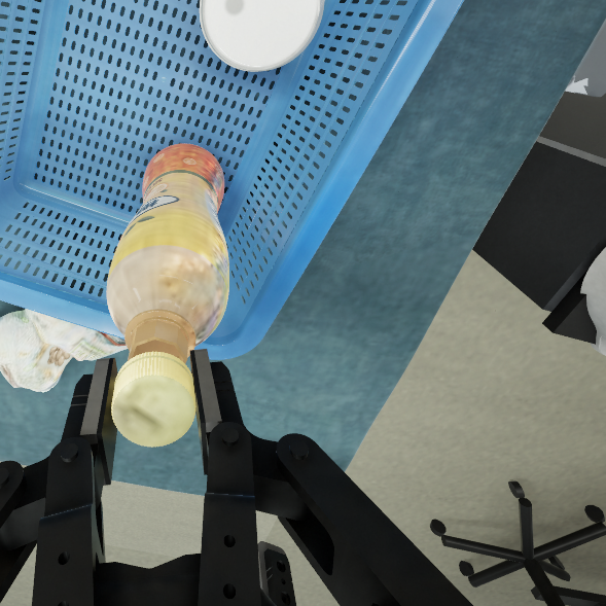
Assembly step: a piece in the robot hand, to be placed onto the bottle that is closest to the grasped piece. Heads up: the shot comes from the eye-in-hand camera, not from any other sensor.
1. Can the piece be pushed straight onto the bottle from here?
Not yet. Tilt the piece's rear end 4.1° left and 14.4° away from the camera, pivoting on its leading end. Move the piece 1.8 mm away from the camera. Then push it straight on.
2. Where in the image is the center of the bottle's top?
[157, 360]
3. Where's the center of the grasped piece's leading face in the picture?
[154, 387]
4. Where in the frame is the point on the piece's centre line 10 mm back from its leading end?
[154, 404]
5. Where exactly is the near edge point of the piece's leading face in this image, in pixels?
[158, 351]
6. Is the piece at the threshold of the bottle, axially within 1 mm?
no
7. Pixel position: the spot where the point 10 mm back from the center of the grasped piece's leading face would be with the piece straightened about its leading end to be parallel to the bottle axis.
[151, 410]
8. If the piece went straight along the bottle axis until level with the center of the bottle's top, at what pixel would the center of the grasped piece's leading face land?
[158, 357]
